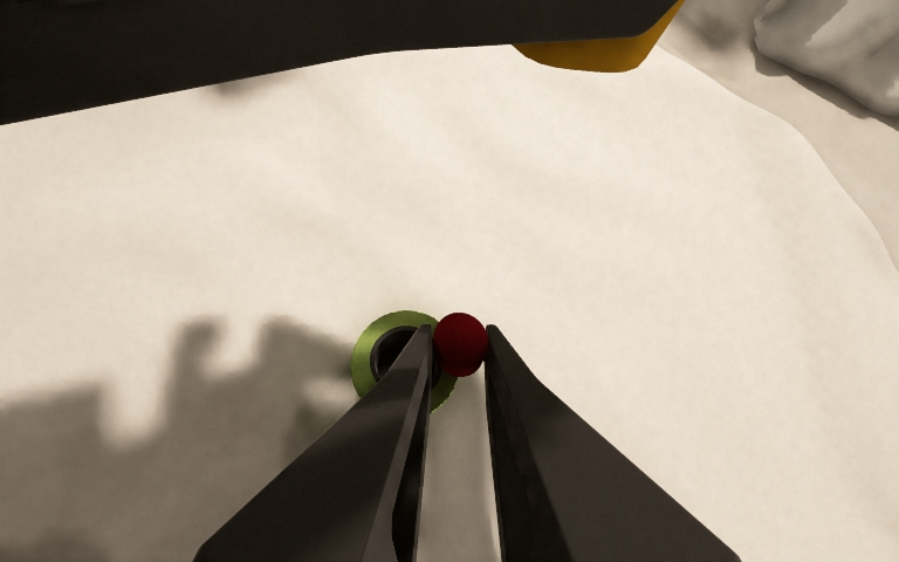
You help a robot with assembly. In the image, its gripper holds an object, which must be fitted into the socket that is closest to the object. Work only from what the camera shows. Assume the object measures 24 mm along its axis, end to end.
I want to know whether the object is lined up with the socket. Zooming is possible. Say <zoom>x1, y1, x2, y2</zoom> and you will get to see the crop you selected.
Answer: <zoom>360, 170, 590, 400</zoom>
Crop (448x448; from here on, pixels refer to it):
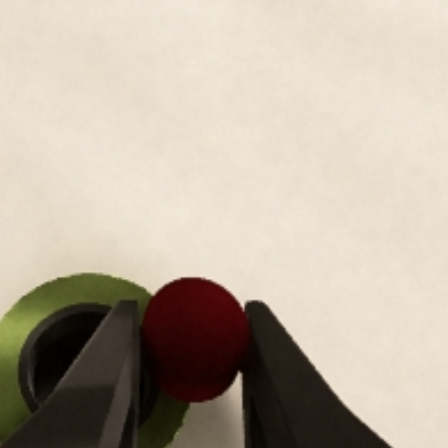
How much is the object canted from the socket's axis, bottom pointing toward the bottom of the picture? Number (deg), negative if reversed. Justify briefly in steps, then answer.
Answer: Bottom at (190, 349)
20 mm back along its center line: (205, 333)
If it were straight, that would be at (211, 323)
The difference has a component of 10.6 px toward the bottom of the picture
At about 6.85 px/mm, that's 10.6 / 6.85 = 1.5 mm
Its top leans asin(1.5 / 20) = 4° that way, so its bottom points toward the top of the picture
Answer: -4
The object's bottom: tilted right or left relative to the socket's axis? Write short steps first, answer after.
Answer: Bottom at (190, 349)
20 mm back along its center line: (205, 333)
If it were straight, that would be at (211, 323)
The difference has a component of 5.6 px left
At about 6.87 px/mm, that's 5.6 / 6.87 = 0.8 mm
Its top leans asin(0.8 / 20) = 2° that way, so its bottom points right
Answer: Right
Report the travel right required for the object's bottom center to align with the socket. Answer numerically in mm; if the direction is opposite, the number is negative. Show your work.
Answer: Bottom at (190, 349), socket at (89, 373)
Gap along the axis ≈ 3.6 mm
Pushed straight in, it lands at (187, 353)
Its miss has a component of 98.2 px right
Scale that way ≈ 5.75 px/mm
Offset = 98.2 / 5.75 = 17.1 mm
Answer: -17.1
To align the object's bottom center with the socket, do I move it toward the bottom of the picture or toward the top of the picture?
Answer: Down
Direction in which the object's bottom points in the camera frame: [-0.08, 0.30, 0.95]
